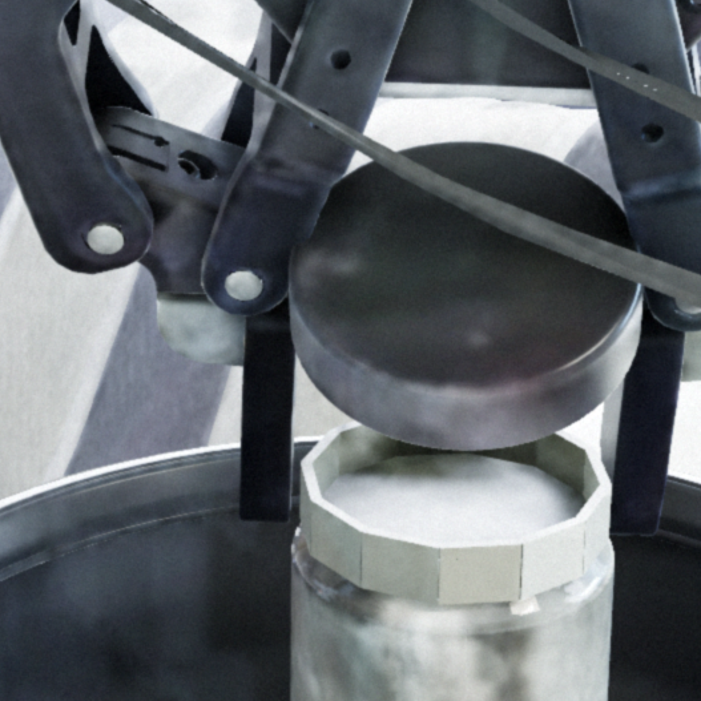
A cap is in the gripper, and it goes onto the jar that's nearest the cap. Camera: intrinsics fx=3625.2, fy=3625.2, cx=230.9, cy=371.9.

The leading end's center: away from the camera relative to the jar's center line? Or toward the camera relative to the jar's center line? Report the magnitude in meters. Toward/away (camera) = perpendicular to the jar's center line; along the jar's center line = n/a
Away, 0.0178 m
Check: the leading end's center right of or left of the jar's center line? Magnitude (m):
Right, 0.0006 m
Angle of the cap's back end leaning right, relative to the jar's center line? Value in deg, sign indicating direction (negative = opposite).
-1
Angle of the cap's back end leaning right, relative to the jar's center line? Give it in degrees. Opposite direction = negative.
-1
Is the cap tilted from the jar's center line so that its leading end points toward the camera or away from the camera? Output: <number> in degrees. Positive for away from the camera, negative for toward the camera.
22
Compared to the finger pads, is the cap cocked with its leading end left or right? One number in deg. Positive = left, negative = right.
-3
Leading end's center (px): [464, 319]
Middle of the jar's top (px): [455, 473]
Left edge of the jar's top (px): [300, 468]
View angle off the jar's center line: 62°
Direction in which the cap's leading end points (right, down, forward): [0.04, 0.67, 0.74]
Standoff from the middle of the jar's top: 0.0129 m
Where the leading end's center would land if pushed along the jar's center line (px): [461, 409]
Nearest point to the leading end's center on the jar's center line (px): [458, 380]
